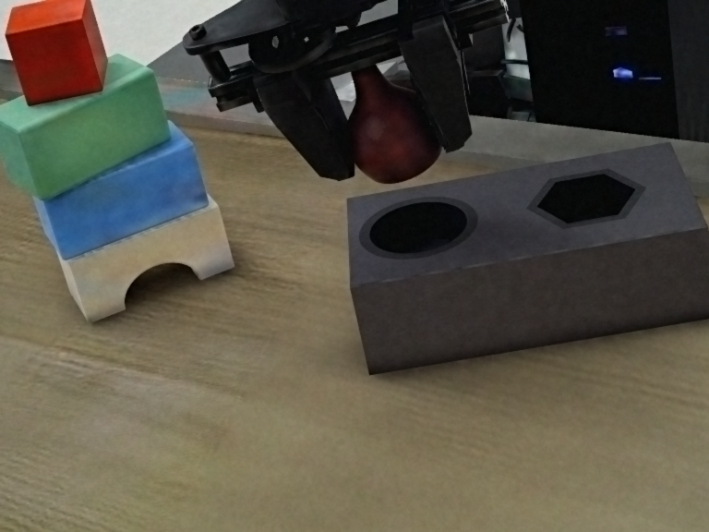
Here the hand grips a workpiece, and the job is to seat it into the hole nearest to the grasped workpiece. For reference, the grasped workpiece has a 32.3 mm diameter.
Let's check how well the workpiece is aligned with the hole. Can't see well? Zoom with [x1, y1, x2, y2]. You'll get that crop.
[240, 0, 560, 320]
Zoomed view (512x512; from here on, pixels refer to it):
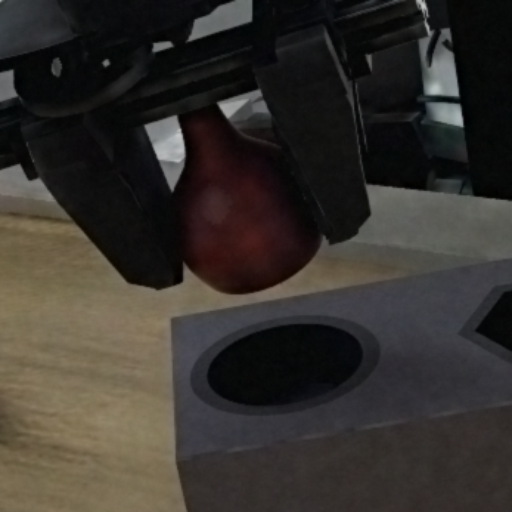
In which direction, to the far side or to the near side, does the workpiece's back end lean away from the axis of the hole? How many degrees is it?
8° to the near side
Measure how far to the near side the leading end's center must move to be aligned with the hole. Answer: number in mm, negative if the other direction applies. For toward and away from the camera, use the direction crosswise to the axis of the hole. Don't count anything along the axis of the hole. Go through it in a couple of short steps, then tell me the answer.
Leading end at (261, 250), hole at (284, 363)
Gap along the axis ≈ 29.9 mm
Pushed straight in, it lands at (284, 370)
Its miss has a component of 6.9 px to the near side
Scale that way ≈ 2.27 px/mm
Offset = 6.9 / 2.27 = 3.0 mm
Answer: -3.0
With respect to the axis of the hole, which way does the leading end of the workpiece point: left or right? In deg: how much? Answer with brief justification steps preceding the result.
Leading end at (261, 250)
30 mm back along its center line: (210, 140)
If it were straight, that would be at (237, 121)
The difference has a component of 29.7 px left
At about 4.88 px/mm, that's 29.7 / 4.88 = 6.1 mm
Its back end leans asin(6.1 / 30) = 12° that way, so its leading end points right
Answer: 12° right
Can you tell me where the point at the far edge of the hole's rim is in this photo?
(277, 326)
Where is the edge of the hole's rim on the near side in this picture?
(292, 403)
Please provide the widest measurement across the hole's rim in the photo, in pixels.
158
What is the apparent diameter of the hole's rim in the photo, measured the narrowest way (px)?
78
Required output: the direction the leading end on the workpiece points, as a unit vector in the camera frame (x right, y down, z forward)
[0.37, 0.71, 0.61]
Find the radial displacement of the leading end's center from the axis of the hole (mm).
3.1
